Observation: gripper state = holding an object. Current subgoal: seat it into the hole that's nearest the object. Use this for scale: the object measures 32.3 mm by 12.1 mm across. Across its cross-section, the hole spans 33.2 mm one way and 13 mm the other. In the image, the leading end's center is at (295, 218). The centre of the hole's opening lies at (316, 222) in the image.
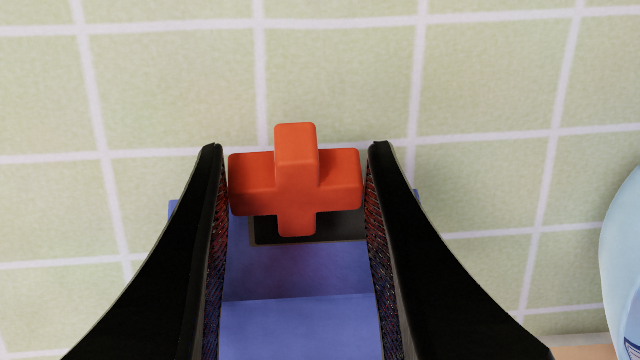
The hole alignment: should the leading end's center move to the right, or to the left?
Right

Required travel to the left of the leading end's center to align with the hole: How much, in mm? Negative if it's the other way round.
-5

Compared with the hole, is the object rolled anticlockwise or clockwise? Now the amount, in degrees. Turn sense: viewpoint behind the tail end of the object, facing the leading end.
1° clockwise

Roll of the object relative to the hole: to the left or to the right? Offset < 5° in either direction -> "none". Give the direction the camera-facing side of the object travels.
none

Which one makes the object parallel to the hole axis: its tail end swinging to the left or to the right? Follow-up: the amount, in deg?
1° right

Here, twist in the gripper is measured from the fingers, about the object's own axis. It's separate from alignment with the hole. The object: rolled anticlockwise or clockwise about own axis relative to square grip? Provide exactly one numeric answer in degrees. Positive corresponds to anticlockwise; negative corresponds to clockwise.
2

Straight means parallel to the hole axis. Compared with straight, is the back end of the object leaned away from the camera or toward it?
Toward the camera
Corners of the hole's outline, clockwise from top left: (252, 206), (373, 201), (381, 238), (254, 245)
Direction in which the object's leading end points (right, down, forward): [-0.03, 0.57, 0.82]
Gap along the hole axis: 1 mm
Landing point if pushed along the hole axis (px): (295, 221)
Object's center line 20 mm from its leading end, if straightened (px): (298, 165)
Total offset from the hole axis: 5 mm
